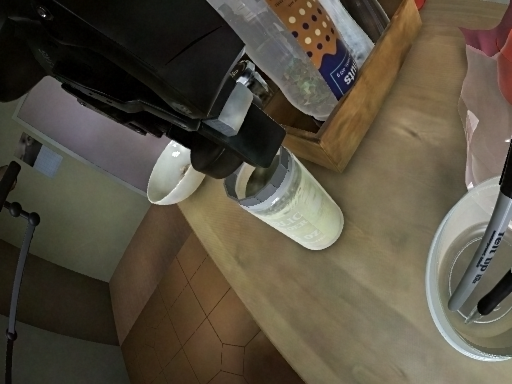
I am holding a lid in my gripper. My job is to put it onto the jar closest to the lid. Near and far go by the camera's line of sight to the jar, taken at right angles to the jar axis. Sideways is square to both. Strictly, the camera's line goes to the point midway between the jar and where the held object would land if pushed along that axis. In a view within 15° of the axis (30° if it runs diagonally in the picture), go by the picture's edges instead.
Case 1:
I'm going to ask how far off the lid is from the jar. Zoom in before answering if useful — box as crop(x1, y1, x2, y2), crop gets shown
crop(160, 80, 350, 270)
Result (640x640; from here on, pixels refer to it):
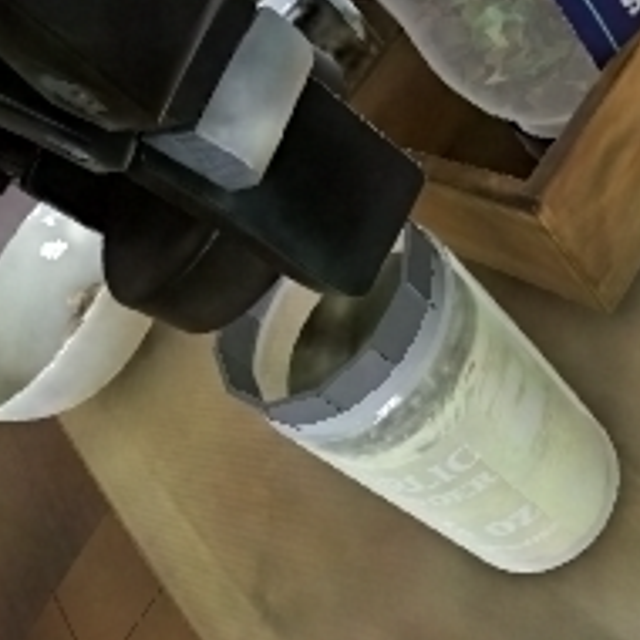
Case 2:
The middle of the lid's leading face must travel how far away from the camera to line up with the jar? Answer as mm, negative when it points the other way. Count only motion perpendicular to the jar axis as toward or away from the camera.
0.3
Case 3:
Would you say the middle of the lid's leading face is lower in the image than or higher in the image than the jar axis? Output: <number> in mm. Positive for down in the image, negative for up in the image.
-7.6
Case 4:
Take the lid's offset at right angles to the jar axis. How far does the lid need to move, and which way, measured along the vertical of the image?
7.6 mm toward the bottom
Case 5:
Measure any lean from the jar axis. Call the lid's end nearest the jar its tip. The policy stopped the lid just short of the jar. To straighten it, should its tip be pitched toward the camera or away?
Its tip should be pitched away from the camera.
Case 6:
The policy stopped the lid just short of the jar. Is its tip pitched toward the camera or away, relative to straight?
Its tip is pitched toward the camera.
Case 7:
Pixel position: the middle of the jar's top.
[304, 291]
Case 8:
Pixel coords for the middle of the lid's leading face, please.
[244, 187]
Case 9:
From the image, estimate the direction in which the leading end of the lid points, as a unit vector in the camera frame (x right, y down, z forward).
[0.75, 0.30, 0.59]
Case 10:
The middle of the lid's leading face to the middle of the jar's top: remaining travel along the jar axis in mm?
23.0 mm
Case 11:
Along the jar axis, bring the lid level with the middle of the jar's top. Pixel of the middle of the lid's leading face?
[331, 259]
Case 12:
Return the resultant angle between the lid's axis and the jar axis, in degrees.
11 degrees
